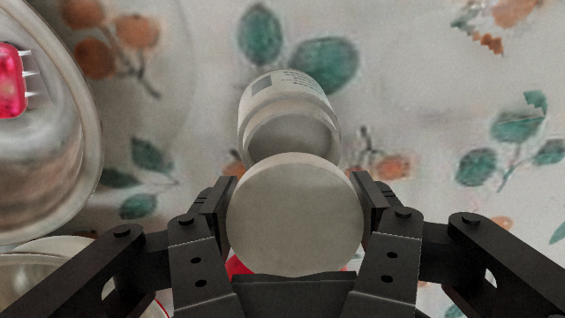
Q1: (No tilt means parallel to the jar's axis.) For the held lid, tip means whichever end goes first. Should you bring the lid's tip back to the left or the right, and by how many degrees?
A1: The left, 4°

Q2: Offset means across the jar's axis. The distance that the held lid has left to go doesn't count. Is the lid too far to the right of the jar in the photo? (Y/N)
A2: N

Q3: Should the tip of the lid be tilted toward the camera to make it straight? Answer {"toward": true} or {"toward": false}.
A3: {"toward": true}

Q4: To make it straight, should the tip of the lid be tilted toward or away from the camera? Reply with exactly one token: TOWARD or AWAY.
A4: TOWARD

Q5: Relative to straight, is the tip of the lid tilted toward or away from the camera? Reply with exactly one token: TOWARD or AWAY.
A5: AWAY

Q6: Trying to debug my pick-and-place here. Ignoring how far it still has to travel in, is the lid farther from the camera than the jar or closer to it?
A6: Farther

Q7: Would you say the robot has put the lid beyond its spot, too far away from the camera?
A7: Yes
